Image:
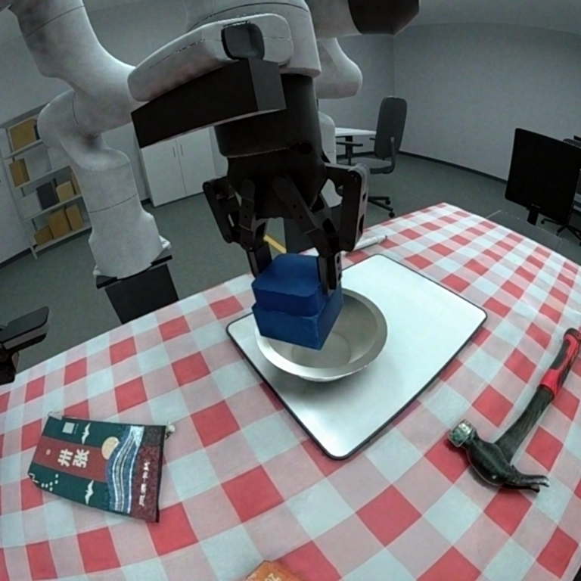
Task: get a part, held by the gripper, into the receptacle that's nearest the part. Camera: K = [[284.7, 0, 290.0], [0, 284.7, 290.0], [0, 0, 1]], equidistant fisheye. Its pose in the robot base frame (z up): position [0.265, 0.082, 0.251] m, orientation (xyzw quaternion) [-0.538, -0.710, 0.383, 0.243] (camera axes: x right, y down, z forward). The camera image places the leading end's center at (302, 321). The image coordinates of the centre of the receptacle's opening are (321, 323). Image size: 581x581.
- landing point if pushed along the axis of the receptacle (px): (303, 327)

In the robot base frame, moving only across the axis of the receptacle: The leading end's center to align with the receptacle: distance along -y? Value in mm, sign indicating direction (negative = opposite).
-16.5

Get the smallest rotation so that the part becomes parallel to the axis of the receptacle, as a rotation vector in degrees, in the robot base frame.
[-5, -2, 0]
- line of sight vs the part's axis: 48°

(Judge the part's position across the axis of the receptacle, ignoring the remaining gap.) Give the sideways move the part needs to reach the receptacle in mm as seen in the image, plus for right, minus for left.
+18.5 mm
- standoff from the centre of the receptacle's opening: 9.1 mm
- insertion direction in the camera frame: [0.07, 0.81, 0.59]
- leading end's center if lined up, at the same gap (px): (321, 317)

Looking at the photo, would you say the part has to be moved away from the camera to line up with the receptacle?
Yes
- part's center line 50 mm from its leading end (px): (295, 279)

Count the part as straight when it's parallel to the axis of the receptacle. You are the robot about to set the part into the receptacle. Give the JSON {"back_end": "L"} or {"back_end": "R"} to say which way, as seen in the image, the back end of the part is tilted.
{"back_end": "L"}

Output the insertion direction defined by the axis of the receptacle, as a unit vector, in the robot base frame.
[0.00, 0.00, -1.00]
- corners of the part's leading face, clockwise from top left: (288, 296), (343, 306), (320, 351), (259, 336)
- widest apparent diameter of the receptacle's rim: 112 px
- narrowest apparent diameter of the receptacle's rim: 77 px
